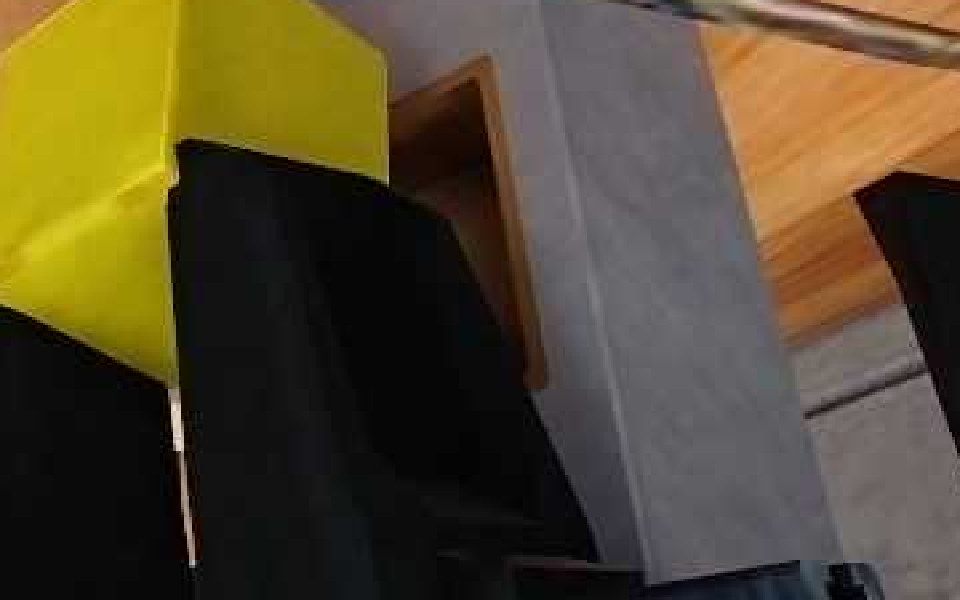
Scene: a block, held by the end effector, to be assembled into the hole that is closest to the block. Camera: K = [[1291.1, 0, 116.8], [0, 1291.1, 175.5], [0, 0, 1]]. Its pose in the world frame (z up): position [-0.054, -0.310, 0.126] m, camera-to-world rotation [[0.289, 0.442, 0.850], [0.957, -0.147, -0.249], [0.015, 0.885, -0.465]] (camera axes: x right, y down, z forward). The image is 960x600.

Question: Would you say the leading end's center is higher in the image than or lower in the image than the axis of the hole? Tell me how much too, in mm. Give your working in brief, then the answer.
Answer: Leading end at [280, 229], hole at [377, 267]
Gap along the axis ≈ 15.3 mm
Pushed straight in, it lands at [380, 265]
Its miss has a component of 2.6 px up in the image
Scale that way ≈ 9.17 px/mm
Offset = 2.6 / 9.17 = 0.3 mm
So: Higher, 0.3 mm
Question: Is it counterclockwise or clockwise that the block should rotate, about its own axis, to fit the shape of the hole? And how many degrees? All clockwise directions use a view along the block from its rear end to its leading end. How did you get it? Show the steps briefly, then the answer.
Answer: Across its leading end, its midline runs from [277, 359] to [283, 114]
Matched to the hole, that would run from [274, 360] to [286, 112]
So it's rolled about 2° counterclockwise
So: Clockwise, 2°
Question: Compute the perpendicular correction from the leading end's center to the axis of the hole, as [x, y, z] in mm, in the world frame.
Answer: [0.2, -0.3, 0.1]
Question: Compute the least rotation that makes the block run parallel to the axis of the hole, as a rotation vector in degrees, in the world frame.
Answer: [-5, 8, 1]
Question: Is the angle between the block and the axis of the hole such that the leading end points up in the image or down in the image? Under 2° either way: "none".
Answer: Down
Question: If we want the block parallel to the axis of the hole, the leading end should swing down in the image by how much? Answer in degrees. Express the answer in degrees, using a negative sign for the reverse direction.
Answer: -8
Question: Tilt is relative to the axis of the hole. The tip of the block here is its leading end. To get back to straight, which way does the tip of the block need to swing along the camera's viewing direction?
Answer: Away from the camera
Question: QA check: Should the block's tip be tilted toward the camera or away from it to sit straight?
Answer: The tip should be tilted 4° away from the camera.
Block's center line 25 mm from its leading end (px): [92, 119]
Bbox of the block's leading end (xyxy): [174, 53, 398, 401]
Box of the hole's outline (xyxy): [261, 73, 529, 451]
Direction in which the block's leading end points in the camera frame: [0.76, 0.43, 0.49]
